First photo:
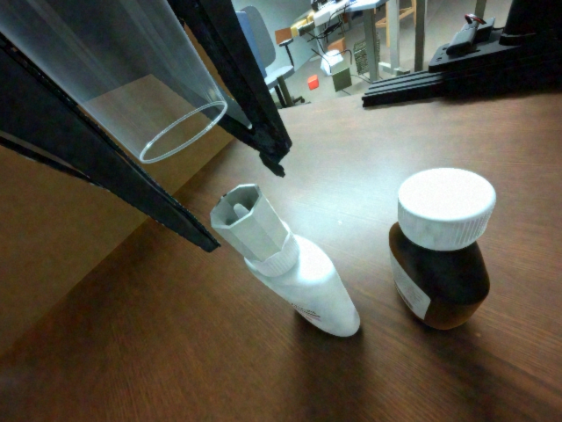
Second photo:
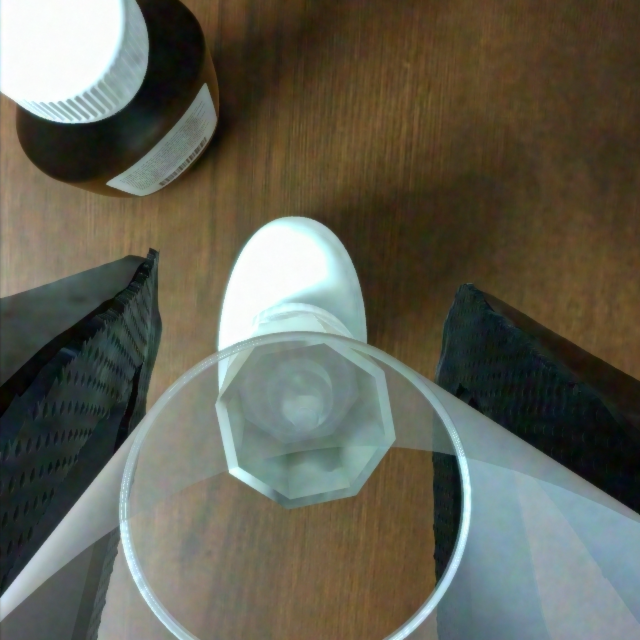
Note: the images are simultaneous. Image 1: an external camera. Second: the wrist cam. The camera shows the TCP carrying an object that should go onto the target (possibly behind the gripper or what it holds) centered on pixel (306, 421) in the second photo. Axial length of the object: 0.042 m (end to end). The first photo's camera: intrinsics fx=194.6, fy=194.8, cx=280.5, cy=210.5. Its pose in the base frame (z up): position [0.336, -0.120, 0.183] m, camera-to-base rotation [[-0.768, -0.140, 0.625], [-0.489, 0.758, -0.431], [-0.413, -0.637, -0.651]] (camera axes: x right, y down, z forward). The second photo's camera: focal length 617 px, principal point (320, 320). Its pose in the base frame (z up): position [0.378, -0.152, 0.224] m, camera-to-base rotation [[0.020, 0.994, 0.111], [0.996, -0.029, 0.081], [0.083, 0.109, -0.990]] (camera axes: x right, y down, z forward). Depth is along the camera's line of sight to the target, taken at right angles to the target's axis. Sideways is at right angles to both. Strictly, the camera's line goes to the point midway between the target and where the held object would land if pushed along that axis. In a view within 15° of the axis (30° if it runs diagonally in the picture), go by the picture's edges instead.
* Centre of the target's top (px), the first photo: (235, 204)
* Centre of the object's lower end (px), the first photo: (184, 130)
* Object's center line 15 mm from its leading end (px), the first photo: (141, 77)
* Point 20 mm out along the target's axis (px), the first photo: (202, 166)
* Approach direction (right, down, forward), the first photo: [0.41, 0.64, 0.65]
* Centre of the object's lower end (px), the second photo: (299, 506)
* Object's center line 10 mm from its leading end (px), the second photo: (308, 556)
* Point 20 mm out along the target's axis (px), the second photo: (318, 472)
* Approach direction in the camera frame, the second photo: [-0.08, -0.11, 0.99]
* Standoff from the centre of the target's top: 32 mm
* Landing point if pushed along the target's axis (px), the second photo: (288, 413)
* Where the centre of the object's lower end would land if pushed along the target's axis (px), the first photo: (240, 200)
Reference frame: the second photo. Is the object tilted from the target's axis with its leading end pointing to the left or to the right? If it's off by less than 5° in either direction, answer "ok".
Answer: ok
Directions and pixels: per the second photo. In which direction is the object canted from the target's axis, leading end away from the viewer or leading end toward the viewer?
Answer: Away
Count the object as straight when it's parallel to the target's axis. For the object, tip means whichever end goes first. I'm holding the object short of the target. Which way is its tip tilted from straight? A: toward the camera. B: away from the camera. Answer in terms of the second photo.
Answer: B
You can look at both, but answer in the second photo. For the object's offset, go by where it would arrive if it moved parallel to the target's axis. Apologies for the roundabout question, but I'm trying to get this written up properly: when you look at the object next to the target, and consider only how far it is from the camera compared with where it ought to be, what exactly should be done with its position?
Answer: Move it farther from the camera
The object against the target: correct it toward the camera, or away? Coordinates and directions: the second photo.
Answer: away
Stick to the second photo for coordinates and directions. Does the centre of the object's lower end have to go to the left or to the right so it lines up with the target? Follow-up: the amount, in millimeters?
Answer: 2 mm right
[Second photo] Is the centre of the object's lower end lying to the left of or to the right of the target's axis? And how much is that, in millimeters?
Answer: 2 mm left
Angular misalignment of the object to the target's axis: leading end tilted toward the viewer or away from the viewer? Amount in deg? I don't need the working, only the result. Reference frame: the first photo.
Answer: 3° away
